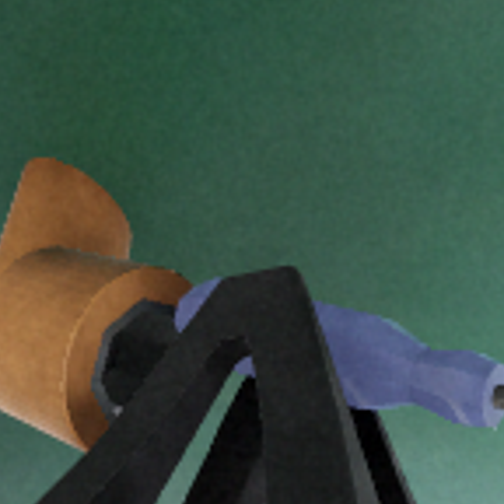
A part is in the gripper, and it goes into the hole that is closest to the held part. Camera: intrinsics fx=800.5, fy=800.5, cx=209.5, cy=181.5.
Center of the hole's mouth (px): [145, 364]
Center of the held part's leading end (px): [193, 314]
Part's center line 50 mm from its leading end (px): [442, 381]
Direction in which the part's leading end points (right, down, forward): [-0.72, -0.07, 0.69]
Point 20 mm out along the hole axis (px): [226, 392]
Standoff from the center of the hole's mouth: 0.002 m
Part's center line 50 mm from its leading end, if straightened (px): [440, 379]
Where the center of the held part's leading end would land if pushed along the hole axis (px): [186, 312]
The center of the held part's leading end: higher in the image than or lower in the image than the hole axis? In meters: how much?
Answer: Higher, 0.011 m
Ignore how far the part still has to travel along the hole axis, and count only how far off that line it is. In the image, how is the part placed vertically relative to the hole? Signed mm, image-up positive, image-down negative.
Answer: +11 mm
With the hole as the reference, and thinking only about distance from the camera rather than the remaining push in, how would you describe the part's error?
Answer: Further from the camera than the target
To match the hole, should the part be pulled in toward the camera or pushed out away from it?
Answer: Pulled in
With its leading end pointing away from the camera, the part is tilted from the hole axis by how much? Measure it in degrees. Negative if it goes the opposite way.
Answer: -1
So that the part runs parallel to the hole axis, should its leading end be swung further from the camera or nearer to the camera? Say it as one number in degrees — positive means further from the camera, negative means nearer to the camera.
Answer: 1
